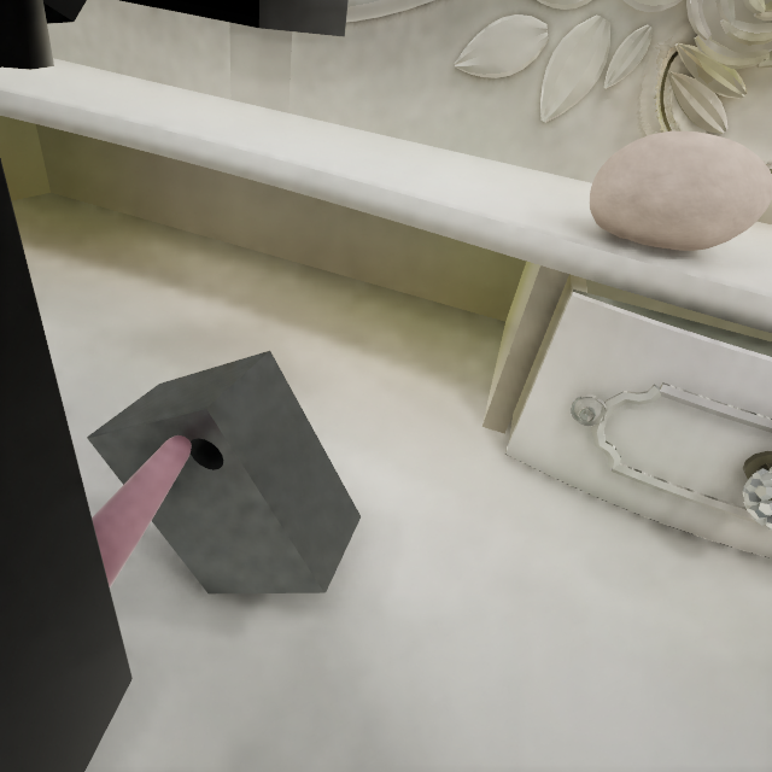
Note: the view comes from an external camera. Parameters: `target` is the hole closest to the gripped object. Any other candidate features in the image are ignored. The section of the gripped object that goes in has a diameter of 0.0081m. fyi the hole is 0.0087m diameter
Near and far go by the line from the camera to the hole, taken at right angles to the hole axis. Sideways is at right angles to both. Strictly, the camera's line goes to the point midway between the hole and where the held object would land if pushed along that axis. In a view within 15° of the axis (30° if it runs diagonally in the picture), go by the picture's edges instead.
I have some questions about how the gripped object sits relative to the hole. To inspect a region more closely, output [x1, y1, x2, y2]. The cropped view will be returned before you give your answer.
[20, 340, 240, 560]
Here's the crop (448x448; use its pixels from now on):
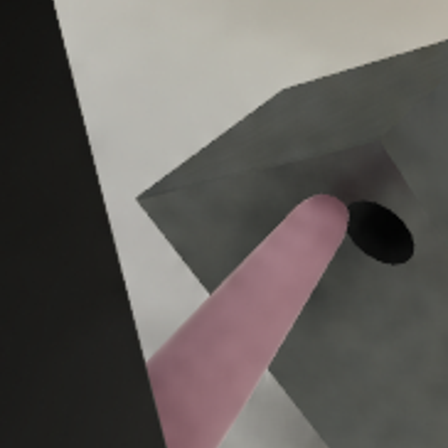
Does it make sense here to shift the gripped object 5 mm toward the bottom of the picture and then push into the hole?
No. Swing the gripped object's rear end 7 deg toward the top of the picture and 8 deg away from the viewer, pivoting on its leading end. Then make that move, and guide it straight in.
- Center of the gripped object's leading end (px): [332, 205]
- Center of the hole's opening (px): [378, 233]
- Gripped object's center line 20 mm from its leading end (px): [228, 342]
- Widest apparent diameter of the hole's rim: 81 px
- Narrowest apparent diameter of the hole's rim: 49 px
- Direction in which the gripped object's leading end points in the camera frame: [0.11, -0.51, 0.85]
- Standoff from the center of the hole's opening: 1 mm
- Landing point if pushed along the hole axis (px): [339, 199]
